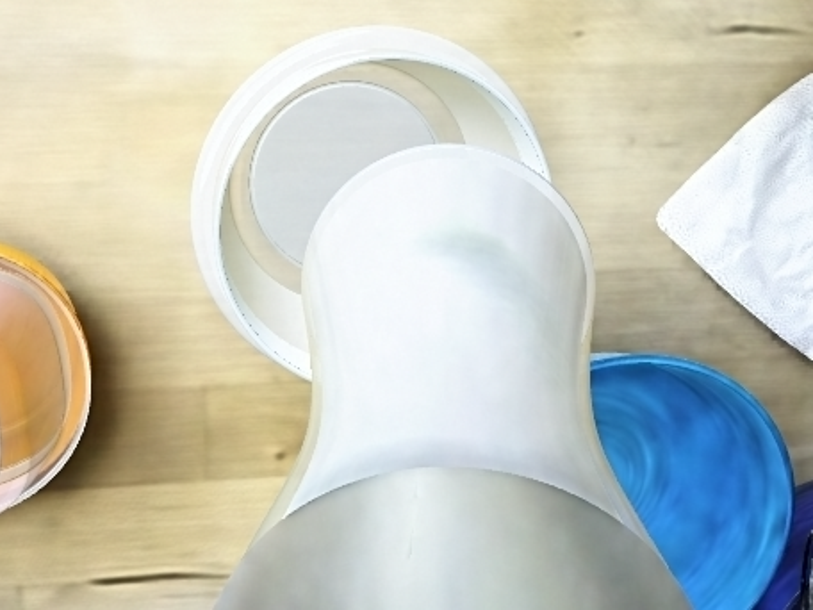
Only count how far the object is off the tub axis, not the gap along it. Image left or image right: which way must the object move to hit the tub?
Image left
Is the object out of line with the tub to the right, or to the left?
right
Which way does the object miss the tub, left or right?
right
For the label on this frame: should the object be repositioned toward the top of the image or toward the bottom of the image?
Top
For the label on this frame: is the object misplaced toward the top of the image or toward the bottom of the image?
Bottom
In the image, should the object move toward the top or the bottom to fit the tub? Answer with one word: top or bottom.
top
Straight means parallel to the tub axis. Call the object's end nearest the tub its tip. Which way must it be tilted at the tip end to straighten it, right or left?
left
